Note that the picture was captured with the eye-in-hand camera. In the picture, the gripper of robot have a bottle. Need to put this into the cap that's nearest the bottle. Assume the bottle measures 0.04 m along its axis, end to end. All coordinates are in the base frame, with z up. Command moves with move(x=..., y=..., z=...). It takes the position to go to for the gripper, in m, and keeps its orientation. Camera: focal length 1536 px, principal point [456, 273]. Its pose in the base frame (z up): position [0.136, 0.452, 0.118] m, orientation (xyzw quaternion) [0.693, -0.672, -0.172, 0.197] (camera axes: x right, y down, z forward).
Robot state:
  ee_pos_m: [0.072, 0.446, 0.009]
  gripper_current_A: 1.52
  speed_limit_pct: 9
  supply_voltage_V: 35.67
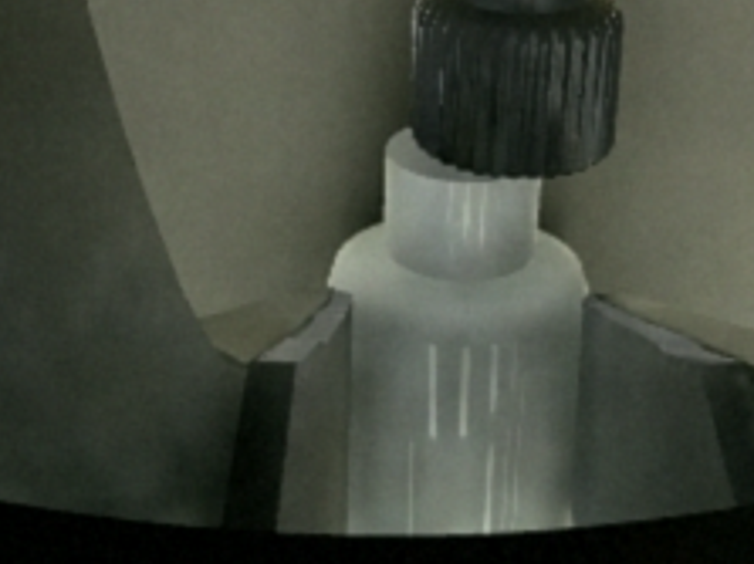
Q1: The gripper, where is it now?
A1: [0.072, 0.446, 0.009]

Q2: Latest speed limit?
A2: 9%

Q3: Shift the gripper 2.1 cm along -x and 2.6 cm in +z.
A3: move(x=0.051, y=0.446, z=0.035)

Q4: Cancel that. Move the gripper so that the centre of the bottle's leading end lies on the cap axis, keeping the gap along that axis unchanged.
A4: move(x=0.072, y=0.442, z=0.007)
